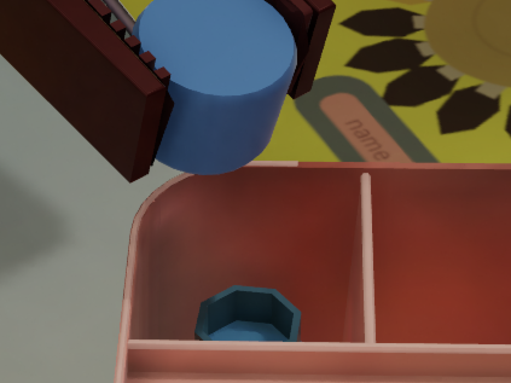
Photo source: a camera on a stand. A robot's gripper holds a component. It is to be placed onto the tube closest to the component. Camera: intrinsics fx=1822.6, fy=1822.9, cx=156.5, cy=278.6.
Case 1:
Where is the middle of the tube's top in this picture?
[248, 321]
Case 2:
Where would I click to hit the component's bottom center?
[198, 122]
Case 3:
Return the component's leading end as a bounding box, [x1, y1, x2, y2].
[126, 69, 270, 178]
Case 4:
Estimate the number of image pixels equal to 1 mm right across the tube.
5.3
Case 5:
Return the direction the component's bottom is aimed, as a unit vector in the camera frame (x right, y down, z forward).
[-0.12, 0.60, 0.79]
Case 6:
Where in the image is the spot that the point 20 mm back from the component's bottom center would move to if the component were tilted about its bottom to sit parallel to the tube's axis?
[197, 29]
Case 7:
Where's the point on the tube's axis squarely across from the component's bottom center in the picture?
[250, 138]
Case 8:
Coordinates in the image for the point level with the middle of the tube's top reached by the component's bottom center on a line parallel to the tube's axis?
[200, 305]
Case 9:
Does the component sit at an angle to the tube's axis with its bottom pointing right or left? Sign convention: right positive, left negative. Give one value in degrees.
-9
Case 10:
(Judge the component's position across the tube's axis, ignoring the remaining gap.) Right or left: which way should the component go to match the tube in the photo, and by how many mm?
Right, 9.1 mm
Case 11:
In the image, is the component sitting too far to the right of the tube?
No
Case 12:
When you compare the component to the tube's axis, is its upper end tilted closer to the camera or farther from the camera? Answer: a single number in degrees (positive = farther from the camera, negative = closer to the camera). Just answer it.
-9
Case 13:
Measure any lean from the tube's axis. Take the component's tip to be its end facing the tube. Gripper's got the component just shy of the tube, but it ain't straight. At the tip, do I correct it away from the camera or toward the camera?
Toward
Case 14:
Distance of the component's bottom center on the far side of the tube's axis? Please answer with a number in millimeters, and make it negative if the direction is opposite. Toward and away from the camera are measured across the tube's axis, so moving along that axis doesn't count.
4.4
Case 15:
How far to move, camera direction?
4.4 mm toward the camera.
